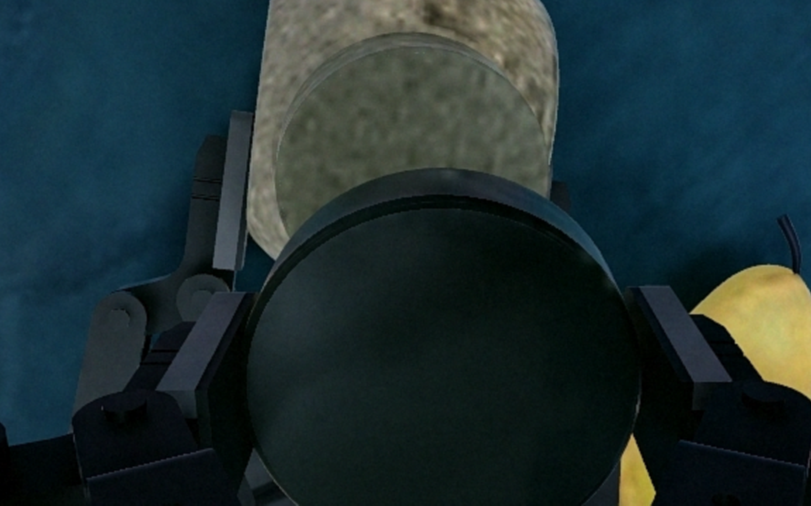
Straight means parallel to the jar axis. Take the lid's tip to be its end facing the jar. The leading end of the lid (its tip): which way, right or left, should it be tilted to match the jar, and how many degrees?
Left, 6°
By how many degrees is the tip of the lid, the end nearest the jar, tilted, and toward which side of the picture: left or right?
6° to the right
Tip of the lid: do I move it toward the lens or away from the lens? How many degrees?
Toward the lens, 5°
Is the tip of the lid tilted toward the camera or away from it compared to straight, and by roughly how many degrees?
Away from the camera, 5°
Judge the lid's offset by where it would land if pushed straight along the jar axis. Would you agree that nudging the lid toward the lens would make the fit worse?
No
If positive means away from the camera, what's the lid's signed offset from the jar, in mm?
+14 mm
